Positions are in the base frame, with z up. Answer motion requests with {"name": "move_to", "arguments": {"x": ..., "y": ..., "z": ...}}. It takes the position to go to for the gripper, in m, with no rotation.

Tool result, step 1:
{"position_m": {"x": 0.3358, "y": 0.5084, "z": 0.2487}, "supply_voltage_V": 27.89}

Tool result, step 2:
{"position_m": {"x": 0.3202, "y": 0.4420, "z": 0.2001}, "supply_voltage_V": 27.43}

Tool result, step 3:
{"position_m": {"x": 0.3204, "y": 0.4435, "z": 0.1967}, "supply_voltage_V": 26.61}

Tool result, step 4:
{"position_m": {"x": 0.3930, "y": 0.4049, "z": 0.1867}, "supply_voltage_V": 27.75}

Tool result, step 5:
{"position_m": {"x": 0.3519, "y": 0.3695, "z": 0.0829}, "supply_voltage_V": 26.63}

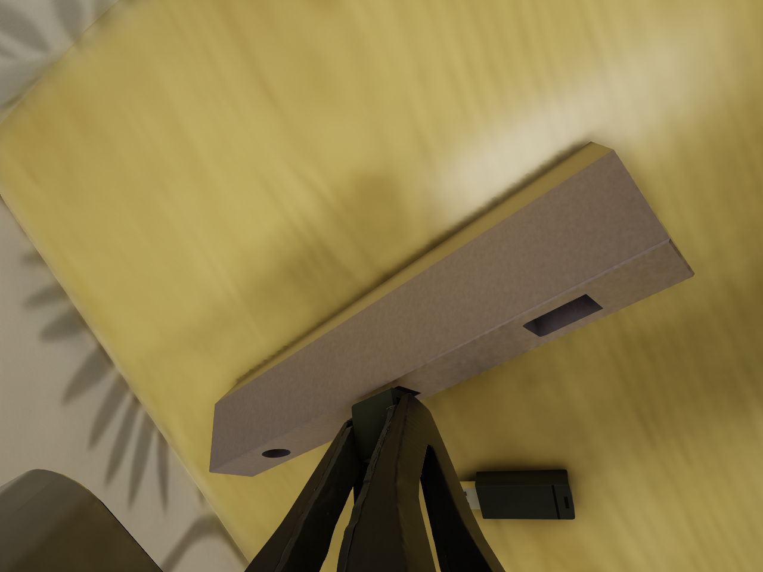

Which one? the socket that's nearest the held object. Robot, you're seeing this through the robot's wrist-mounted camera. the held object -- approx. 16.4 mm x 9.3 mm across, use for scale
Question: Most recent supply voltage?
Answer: 26.63 V

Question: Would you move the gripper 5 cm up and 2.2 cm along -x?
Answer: {"name": "move_to", "arguments": {"x": 0.3299, "y": 0.3695, "z": 0.1329}}
